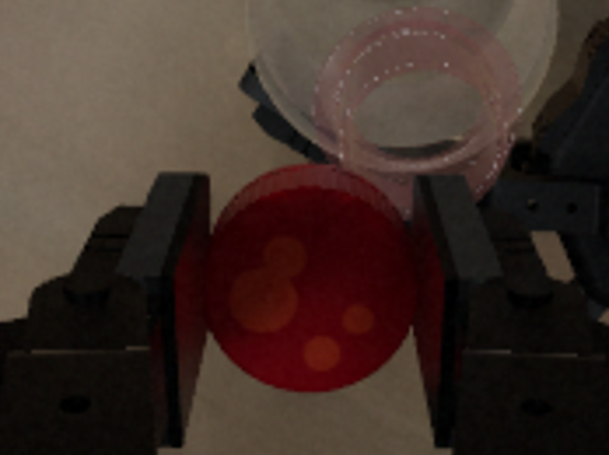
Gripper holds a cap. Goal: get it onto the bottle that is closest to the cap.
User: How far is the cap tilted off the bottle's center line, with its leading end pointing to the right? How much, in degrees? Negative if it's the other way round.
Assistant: -2
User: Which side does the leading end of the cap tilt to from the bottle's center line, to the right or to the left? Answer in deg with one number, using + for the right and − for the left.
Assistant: -2
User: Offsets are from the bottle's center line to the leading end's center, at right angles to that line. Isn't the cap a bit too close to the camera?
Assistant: No
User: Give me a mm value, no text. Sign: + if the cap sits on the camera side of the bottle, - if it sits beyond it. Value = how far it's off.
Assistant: -14.4
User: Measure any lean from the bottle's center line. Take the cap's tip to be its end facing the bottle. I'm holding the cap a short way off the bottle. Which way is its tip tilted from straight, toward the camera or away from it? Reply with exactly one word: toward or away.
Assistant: away
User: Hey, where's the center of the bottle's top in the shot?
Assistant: [423, 143]
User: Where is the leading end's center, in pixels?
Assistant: [310, 262]
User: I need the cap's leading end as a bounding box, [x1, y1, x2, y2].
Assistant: [208, 162, 411, 357]
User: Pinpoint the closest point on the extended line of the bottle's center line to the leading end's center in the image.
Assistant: [427, 160]
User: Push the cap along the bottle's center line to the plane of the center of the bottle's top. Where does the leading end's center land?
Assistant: [310, 243]
